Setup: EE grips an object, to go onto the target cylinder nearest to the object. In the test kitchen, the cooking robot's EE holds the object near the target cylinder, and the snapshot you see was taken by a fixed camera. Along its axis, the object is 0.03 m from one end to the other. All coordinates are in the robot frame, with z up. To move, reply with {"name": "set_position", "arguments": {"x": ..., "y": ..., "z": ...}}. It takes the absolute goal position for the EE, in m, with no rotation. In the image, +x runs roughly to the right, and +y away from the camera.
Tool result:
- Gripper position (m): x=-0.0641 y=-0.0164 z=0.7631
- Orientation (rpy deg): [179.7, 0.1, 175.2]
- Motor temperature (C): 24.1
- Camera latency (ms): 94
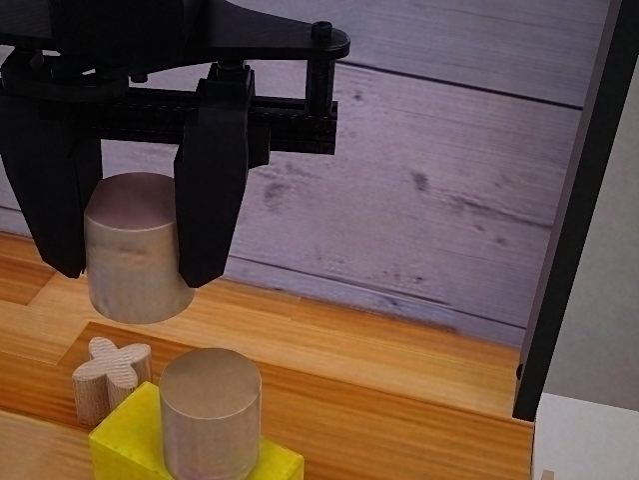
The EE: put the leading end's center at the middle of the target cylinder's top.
{"name": "set_position", "arguments": {"x": -0.0449, "y": -0.0307, "z": 0.7433}}
